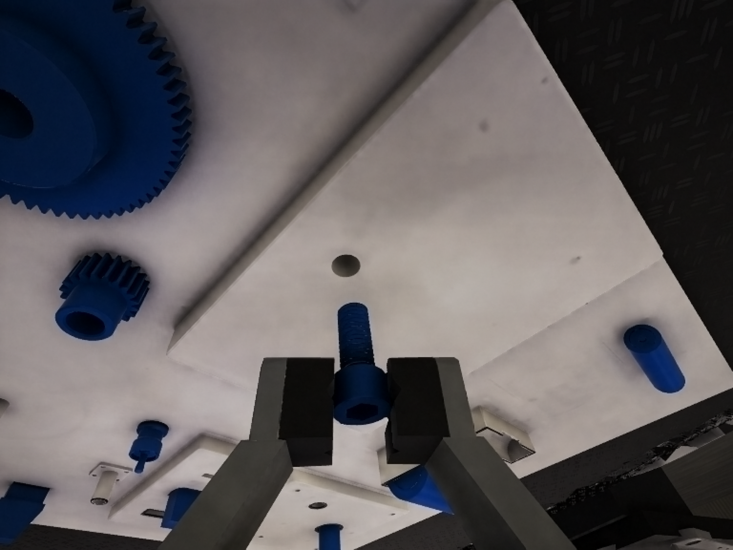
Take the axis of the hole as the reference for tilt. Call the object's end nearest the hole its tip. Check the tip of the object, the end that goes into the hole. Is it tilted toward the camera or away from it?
Toward the camera
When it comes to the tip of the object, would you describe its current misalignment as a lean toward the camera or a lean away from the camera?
Toward
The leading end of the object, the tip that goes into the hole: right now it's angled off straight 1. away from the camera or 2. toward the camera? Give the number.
2
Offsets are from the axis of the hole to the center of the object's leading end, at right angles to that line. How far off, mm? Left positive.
-0.7 mm
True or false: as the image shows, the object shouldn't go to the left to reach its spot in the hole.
False
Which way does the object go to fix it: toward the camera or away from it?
Away from the camera, 3.2 mm.
